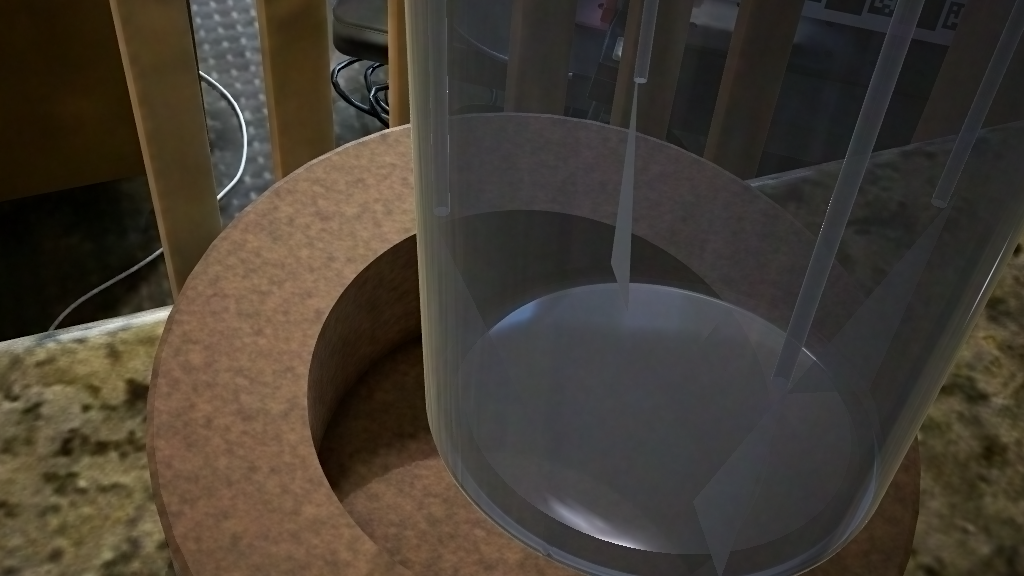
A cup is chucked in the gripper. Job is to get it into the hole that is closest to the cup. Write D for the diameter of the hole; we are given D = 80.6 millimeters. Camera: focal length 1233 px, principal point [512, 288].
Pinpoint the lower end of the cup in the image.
[654, 415]
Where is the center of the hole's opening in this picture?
[542, 389]
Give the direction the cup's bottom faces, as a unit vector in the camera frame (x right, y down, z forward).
[-0.08, 0.78, 0.62]
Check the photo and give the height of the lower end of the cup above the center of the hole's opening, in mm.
15.6
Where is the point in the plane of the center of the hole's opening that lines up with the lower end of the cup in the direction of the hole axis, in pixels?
[636, 461]
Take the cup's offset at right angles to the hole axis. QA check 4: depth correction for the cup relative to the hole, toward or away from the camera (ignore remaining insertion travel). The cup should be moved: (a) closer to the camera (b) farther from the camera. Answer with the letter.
b
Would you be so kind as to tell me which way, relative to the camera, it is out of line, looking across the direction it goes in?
Toward the camera
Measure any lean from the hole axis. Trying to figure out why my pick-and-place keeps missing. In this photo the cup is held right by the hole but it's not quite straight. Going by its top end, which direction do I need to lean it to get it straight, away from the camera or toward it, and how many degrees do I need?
Toward the camera, 15°
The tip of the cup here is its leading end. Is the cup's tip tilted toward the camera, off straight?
Yes.
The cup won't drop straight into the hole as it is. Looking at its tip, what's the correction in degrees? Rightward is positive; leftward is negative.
-5°
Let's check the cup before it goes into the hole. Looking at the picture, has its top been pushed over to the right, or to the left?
Left
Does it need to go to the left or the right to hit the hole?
left
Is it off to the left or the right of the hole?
right
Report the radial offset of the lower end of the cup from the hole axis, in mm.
20.5
